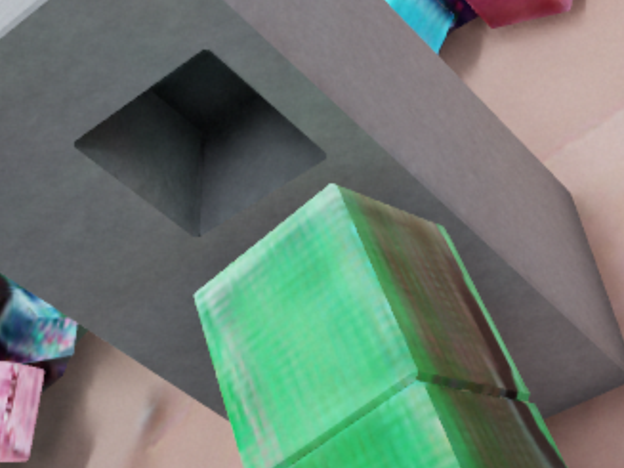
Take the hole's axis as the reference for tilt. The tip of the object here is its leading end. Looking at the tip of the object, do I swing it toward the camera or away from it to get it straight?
Away

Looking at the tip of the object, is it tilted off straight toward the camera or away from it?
Toward

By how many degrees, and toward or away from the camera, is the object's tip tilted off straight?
11 degrees, toward the camera.

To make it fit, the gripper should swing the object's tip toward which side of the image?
Right

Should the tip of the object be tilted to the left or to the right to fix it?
The tip should be tilted to the right.

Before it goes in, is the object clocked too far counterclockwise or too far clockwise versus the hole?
counterclockwise

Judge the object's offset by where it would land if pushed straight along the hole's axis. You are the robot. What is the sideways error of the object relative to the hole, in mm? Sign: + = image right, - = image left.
+13.4 mm

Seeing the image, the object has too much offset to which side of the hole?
The right
